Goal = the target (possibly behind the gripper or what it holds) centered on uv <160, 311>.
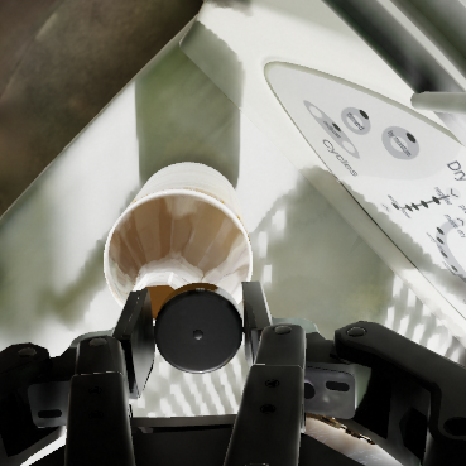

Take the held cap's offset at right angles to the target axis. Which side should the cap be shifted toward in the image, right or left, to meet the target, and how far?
Left, 14.1 mm
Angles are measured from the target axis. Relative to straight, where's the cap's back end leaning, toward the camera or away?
It's leaning toward the camera.
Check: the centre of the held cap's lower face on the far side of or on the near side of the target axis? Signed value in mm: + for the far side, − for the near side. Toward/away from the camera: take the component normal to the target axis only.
0.5
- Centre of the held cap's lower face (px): (199, 323)
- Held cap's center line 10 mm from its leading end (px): (197, 331)
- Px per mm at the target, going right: 2.8
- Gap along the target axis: 3.0 mm
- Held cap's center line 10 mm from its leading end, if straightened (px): (198, 336)
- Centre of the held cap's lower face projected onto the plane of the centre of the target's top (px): (199, 320)
